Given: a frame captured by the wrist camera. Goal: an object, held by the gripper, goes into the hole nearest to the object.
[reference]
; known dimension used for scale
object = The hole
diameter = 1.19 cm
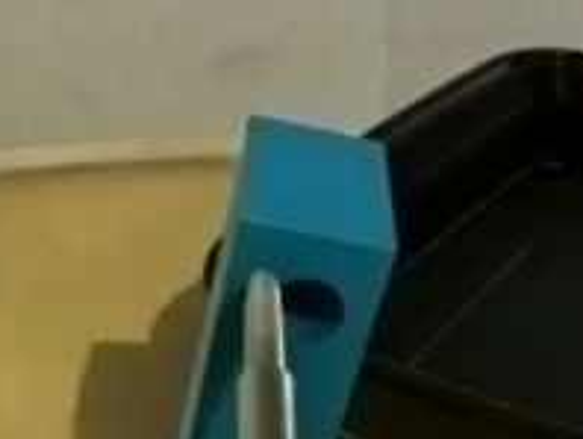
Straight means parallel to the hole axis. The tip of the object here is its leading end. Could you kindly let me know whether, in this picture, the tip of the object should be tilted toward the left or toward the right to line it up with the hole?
The tip should be tilted toward the right.
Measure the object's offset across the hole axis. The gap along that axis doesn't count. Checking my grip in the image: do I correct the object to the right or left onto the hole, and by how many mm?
Right, 7 mm
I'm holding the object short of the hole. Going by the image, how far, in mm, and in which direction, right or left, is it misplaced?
7 mm, left
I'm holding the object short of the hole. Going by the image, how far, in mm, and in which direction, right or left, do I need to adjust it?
7 mm, right
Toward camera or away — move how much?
9 mm away from the camera.
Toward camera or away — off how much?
9 mm toward the camera.
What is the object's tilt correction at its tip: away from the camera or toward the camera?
The tip needs 12° away from the camera.
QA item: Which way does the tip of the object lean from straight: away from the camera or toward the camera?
The tip leans 12° toward the camera.
